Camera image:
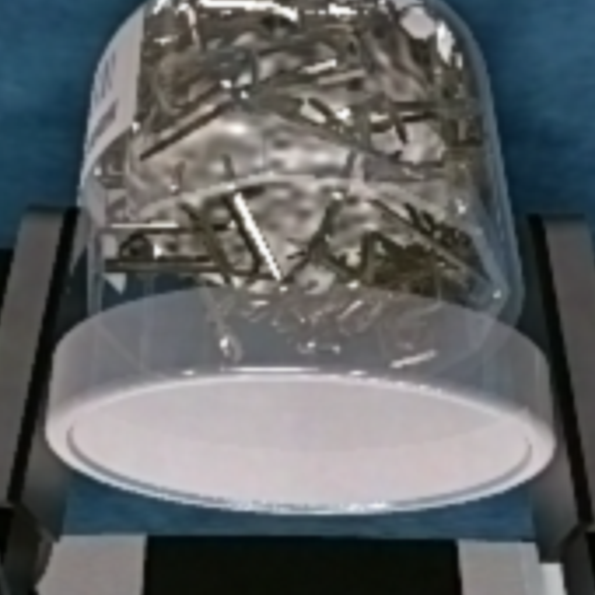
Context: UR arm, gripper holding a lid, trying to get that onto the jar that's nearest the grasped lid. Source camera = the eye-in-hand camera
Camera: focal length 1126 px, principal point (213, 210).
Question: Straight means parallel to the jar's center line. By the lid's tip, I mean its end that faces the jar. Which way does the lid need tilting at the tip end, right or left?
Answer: Left
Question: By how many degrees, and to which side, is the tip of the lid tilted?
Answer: 1.6° to the right
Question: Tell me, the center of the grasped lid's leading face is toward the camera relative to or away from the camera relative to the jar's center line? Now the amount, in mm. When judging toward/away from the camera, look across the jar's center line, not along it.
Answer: 2.7 mm away
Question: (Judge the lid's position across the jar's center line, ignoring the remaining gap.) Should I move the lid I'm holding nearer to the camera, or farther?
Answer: I should move it nearer.
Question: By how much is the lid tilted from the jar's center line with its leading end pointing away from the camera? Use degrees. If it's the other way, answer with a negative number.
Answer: -10.0
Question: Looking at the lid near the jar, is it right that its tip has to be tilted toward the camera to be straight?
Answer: No
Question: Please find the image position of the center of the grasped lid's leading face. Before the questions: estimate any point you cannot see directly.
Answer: (296, 382)
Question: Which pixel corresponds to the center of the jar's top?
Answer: (292, 307)
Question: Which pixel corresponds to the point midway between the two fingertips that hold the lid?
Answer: (299, 252)
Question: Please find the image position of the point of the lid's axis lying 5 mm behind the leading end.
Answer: (296, 423)
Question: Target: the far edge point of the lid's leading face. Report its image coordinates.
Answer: (298, 450)
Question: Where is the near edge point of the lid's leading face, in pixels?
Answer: (294, 282)
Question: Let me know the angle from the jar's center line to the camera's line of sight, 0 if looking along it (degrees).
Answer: 56.9
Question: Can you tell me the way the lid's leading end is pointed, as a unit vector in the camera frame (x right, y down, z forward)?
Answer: [0.05, -0.88, 0.47]
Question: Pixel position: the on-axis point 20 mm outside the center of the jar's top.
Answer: (294, 460)
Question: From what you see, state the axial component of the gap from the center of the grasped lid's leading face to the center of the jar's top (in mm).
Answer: 8.8
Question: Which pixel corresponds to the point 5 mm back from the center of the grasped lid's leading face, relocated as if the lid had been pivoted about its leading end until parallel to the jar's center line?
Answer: (297, 420)
